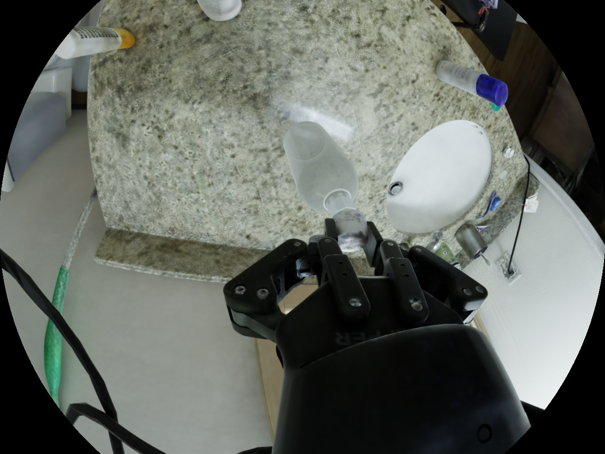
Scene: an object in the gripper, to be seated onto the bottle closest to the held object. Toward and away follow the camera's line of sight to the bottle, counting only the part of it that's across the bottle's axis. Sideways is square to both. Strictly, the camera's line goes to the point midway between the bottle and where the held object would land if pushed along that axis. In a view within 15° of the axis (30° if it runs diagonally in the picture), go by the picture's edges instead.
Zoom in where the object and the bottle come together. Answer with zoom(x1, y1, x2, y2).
zoom(290, 180, 390, 280)
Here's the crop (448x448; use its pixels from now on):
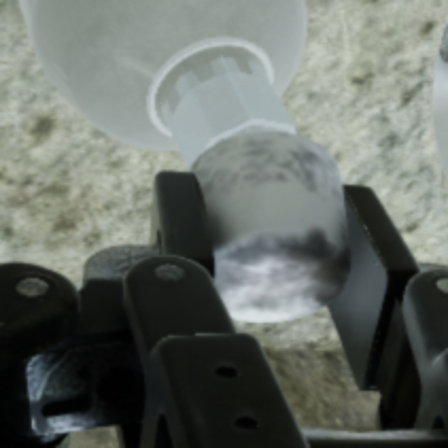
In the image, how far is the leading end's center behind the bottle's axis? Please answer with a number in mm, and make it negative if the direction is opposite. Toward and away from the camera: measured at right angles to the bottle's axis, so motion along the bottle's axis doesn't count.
-2.6
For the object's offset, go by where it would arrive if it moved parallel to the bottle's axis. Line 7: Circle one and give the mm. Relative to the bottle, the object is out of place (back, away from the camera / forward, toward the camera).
Forward, toward the camera, 2.6 mm
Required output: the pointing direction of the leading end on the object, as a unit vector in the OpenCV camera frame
[0.07, -0.80, 0.60]
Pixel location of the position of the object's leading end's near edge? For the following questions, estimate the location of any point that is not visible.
(239, 134)
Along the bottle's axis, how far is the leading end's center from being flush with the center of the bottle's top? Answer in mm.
8.1 mm
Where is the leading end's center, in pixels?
(263, 183)
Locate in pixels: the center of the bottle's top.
(247, 164)
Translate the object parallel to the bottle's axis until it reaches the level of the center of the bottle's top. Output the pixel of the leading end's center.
(248, 153)
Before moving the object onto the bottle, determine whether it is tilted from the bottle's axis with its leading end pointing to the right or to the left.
right
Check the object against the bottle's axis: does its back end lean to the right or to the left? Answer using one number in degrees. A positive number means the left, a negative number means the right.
+17
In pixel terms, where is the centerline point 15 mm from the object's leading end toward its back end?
(268, 251)
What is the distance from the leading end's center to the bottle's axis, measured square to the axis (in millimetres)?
2.8
